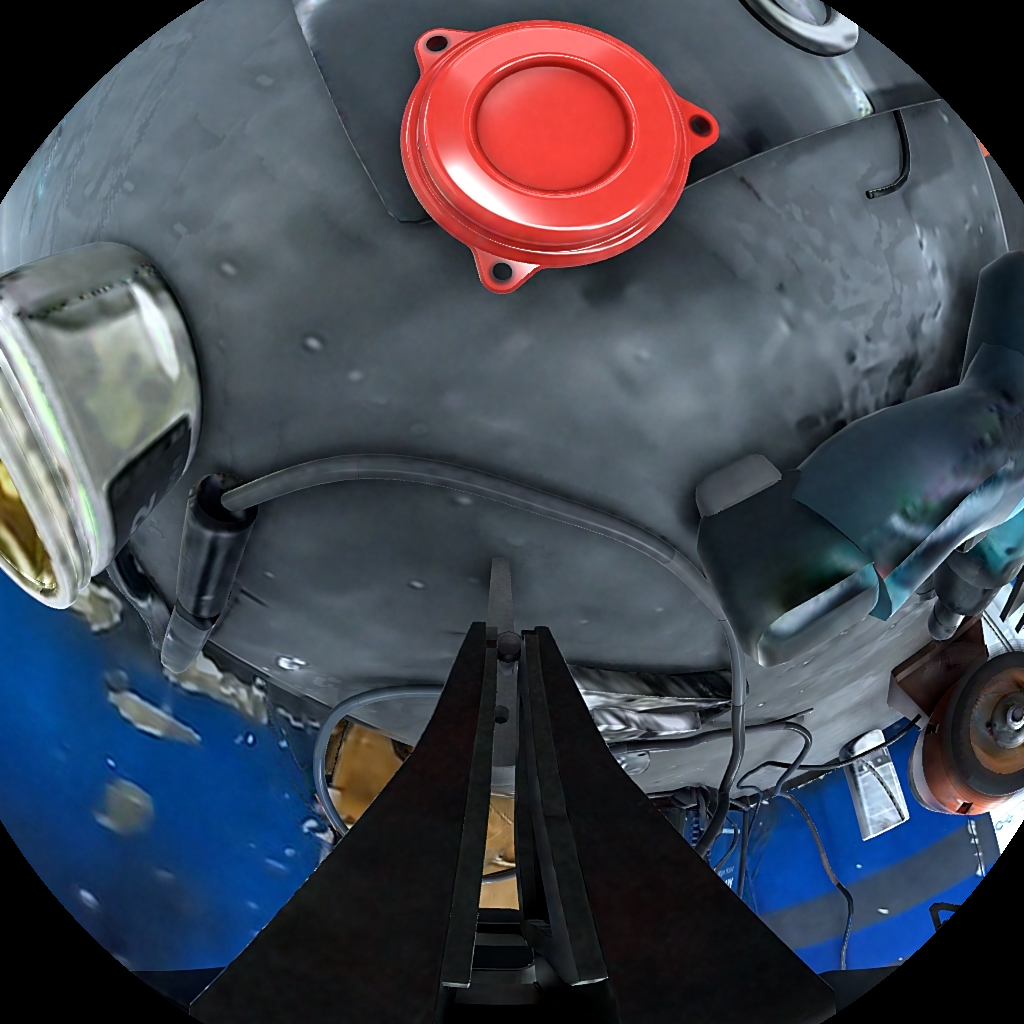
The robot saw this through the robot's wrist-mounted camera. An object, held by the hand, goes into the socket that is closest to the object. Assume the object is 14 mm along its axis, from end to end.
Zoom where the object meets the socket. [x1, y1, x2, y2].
[430, 590, 600, 760]
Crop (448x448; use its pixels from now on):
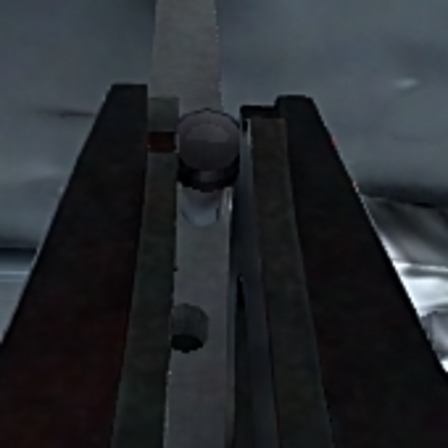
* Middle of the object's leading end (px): [201, 208]
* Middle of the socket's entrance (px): [184, 327]
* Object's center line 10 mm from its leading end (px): [205, 155]
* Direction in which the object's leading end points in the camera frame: [-0.04, 0.74, 0.68]
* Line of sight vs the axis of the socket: 23.7 degrees
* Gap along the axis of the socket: 26.0 mm
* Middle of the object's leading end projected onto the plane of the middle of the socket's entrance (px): [191, 326]

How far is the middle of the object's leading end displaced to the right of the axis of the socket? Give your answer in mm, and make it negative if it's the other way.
0.7

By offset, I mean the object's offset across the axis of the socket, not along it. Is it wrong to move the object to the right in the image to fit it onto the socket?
Yes

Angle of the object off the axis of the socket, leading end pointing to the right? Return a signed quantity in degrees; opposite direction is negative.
0.3

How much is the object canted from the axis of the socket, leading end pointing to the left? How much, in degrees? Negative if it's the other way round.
-0.3

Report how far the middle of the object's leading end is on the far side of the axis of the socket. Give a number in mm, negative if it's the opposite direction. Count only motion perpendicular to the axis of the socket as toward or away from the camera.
0.2
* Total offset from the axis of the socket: 0.7 mm
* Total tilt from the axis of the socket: 4.5 degrees
